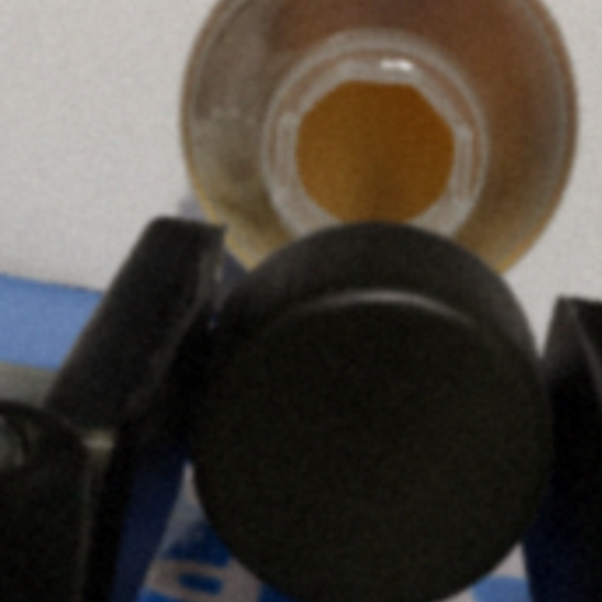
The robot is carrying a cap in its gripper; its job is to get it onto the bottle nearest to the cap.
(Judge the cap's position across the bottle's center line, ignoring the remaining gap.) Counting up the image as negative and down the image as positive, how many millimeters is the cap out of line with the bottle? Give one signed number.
+14 mm

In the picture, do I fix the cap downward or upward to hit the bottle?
Fix it upward in the picture.

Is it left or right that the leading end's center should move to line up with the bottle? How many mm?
Left, 1 mm

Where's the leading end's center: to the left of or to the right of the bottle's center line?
Right

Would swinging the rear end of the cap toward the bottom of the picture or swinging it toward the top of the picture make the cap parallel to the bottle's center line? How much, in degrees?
Up, 10°

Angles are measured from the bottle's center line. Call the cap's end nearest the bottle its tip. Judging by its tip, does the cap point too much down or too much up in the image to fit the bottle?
up
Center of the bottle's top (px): (373,168)
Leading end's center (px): (371,380)
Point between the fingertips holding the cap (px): (377,351)
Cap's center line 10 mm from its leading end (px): (371,438)
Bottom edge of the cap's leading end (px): (372,534)
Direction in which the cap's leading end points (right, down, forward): [-0.01, -0.17, 0.99]
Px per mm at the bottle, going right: 8.5
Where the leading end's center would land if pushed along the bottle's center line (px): (378,290)
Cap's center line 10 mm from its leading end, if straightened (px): (369,416)
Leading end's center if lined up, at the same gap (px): (364,219)
